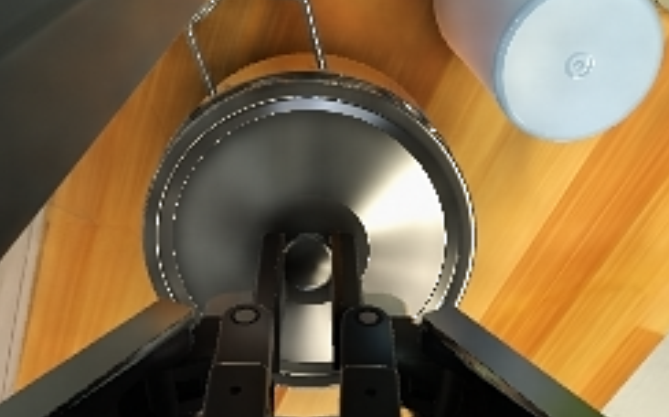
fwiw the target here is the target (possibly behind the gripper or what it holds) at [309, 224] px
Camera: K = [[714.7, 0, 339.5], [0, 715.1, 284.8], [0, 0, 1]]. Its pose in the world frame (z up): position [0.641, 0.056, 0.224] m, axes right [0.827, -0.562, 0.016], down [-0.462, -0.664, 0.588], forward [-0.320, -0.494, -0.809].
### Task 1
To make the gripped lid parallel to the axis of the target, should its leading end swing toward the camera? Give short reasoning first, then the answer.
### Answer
If it were straight, the gripped lid would be seen about 33° from end-on
It's seen about 23° from end-on
Its tail end leans 33 - 23 = 10° toward the camera, so its leading end points away from the camera
Answer: Yes

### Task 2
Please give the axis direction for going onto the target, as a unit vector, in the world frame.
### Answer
[0.00, 0.00, -1.00]

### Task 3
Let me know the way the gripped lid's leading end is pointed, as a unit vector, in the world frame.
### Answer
[-0.10, -0.15, -0.98]

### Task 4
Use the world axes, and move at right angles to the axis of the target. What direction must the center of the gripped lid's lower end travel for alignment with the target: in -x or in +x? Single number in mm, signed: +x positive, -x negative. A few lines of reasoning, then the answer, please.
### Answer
Move right ≈ -0.5 mm, along [0.80, -0.61, 0.00]
Move away from the camera ≈ -0.3 mm, along [-0.61, -0.80, 0.00]
x: -0.5 × 0.8 + -0.3 × -0.61 = -0.2 mm
Answer: -0.2

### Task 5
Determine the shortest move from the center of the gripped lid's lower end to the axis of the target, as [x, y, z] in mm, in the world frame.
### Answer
[-0.2, 0.5, 0.0]

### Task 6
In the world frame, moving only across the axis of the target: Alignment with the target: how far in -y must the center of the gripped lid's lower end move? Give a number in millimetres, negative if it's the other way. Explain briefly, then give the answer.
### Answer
Move right ≈ -0.5 mm, along [0.80, -0.61, 0.00]
Move away from the camera ≈ -0.3 mm, along [-0.61, -0.80, 0.00]
y: -0.5 × -0.61 + -0.3 × -0.8 = 0.5 mm
Answer: -0.5
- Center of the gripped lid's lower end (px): (310, 246)
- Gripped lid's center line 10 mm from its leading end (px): (309, 259)
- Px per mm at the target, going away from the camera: 2.7
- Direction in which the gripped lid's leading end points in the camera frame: [-0.01, -0.44, 0.90]
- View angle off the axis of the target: 31°
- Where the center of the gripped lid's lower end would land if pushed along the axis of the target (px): (310, 225)
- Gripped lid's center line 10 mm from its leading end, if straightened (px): (309, 265)
